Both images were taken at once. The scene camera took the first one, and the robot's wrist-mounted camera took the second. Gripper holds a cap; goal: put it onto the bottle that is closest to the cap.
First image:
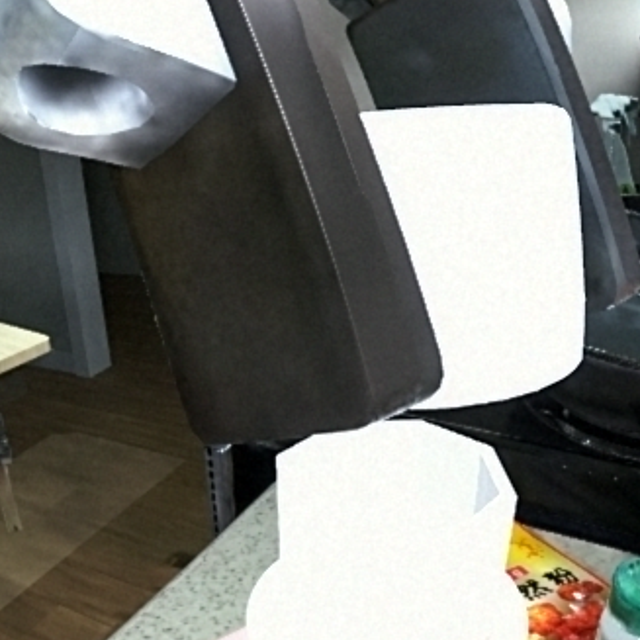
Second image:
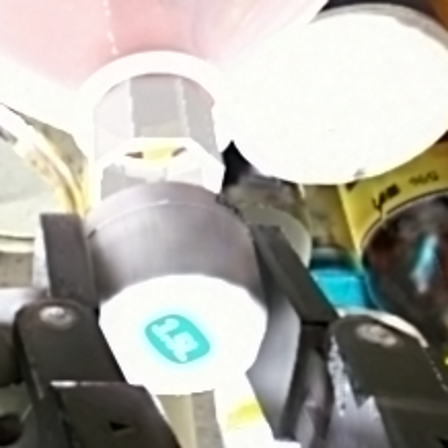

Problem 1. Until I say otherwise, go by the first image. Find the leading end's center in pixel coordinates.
[413, 351]
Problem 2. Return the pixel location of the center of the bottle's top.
[392, 475]
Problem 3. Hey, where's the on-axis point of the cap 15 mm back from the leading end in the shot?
[403, 189]
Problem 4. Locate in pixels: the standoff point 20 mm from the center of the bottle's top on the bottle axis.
[396, 286]
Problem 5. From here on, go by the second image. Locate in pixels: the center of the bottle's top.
[154, 185]
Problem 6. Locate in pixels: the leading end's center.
[160, 246]
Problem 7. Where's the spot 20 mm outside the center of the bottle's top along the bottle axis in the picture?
[163, 265]
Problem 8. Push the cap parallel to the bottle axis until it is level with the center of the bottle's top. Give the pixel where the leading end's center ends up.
[155, 192]
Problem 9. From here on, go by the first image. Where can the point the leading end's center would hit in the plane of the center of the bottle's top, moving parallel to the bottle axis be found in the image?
[408, 480]
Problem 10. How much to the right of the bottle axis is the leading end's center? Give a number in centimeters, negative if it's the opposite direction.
0.16
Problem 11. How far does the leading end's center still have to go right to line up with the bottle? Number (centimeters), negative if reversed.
-0.16
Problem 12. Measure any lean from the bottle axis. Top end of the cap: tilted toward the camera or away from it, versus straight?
Away
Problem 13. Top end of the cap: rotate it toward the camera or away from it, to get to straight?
Toward
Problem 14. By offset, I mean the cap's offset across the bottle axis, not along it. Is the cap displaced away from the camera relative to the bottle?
No
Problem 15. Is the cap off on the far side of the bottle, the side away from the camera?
No
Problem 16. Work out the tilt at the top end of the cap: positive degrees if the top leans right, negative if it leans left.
-3°
